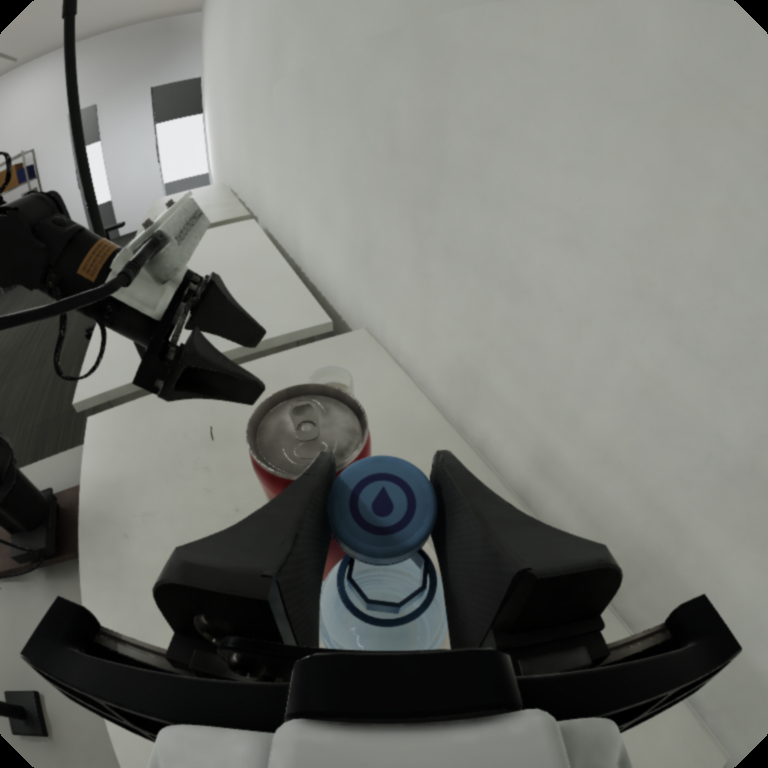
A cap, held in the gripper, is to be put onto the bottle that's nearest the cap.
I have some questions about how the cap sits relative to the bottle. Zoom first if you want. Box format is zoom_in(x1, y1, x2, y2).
zoom_in(270, 470, 520, 720)
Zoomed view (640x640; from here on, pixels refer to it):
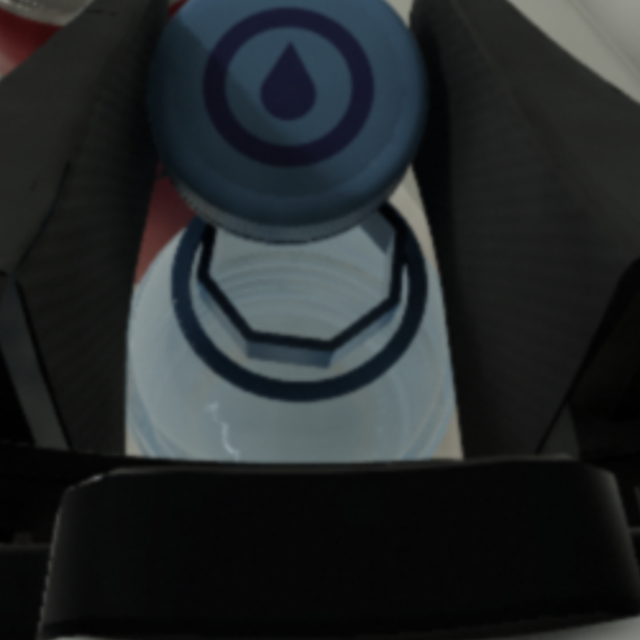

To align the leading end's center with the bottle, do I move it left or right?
right

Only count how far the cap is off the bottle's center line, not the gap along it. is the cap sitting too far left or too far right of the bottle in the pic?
too far left

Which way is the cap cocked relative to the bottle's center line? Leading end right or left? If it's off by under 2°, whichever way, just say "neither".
neither

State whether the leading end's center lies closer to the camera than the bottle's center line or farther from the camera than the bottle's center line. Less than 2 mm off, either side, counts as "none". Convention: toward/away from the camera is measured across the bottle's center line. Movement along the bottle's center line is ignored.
farther

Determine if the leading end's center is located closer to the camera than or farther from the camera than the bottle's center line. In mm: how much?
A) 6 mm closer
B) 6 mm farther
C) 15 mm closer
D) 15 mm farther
D

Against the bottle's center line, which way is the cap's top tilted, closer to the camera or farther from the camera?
closer

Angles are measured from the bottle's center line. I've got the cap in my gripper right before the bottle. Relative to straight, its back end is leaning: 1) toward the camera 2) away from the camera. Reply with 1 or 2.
1
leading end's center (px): [285, 118]
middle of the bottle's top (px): [302, 252]
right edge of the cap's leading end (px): [415, 127]
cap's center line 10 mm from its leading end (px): [287, 94]
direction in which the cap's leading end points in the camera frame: [-0.03, 0.60, 0.80]
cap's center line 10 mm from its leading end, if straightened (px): [287, 78]
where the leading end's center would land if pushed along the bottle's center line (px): [284, 141]
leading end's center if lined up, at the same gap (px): [304, 235]
